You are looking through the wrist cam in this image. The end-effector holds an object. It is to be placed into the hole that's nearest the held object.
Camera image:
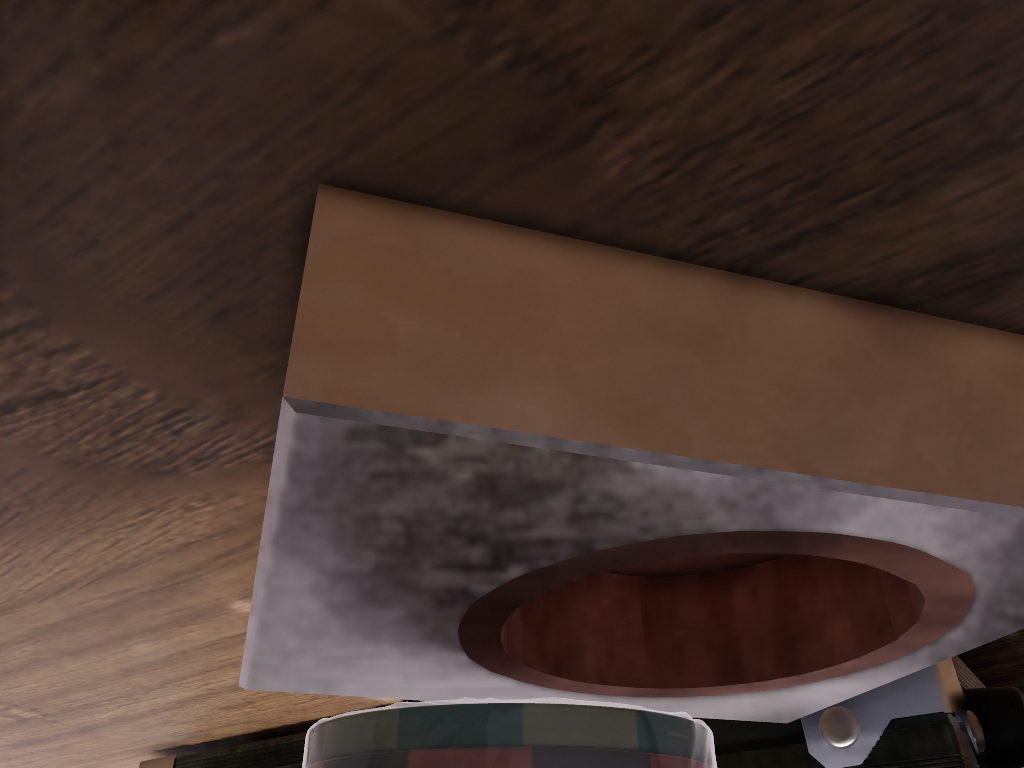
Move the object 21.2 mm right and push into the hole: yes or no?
No. Tilt the object's rear end 4° to the near side, pivoting on its leading end. Then make that move, and slide it straight in.
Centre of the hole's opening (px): [705, 634]
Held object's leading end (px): [509, 729]
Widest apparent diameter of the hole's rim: 423 px
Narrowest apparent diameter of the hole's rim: 131 px
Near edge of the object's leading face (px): [479, 691]
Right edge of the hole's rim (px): [918, 623]
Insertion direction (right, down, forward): [-0.01, -0.82, 0.57]
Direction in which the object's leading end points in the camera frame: [0.00, -0.86, 0.51]
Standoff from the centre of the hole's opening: 8.7 mm
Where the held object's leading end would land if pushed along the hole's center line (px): [508, 644]
